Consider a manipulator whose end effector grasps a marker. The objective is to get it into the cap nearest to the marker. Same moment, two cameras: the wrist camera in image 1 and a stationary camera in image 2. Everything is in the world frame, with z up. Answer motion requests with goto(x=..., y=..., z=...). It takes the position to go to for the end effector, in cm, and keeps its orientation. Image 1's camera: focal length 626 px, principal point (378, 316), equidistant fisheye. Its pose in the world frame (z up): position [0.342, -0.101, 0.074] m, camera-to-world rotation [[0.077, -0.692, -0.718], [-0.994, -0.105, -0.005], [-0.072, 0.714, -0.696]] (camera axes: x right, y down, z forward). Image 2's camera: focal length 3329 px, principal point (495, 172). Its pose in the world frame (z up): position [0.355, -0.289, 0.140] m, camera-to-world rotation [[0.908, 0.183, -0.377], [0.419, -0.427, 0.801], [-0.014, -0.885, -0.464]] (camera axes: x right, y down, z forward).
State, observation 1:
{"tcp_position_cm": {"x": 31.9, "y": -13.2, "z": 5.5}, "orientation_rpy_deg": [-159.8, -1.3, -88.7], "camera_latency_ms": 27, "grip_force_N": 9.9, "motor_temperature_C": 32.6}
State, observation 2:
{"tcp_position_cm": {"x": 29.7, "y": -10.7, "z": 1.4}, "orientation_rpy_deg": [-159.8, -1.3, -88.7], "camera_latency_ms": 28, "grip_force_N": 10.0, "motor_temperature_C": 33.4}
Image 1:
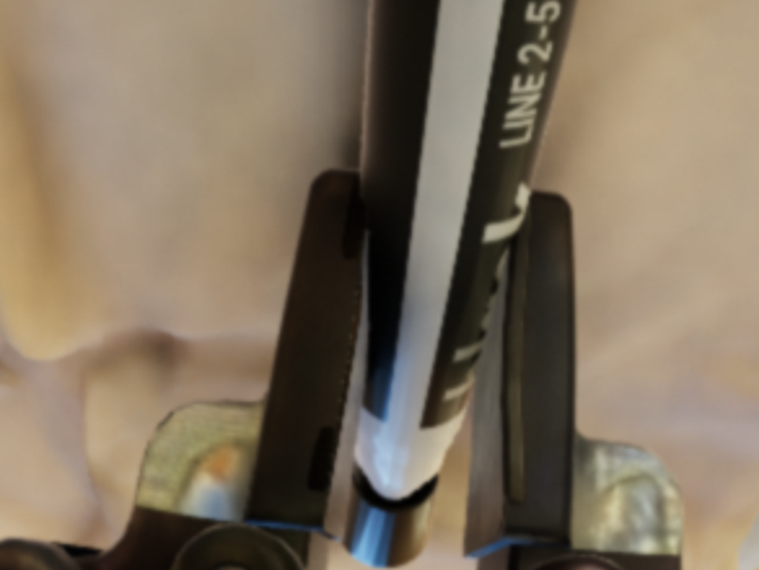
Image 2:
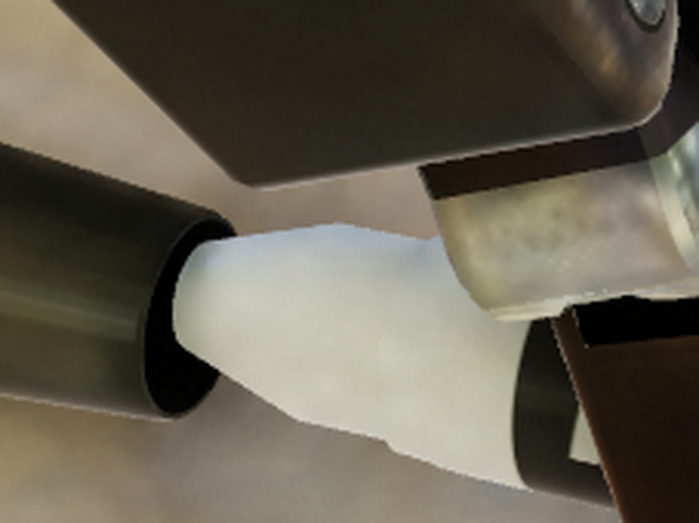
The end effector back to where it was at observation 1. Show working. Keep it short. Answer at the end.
Now at {"x": 29.7, "y": -10.7, "z": 1.4}
Move by {"x": 2.2, "y": -2.5, "z": 4.1}
x: 29.7 + 2.2 = 31.9
y: -10.7 - 2.5 = -13.2
z: 1.4 + 4.1 = 5.5
So: goto(x=31.9, y=-13.2, z=5.5)
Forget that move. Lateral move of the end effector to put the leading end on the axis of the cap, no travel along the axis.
goto(x=29.7, y=-10.7, z=1.2)
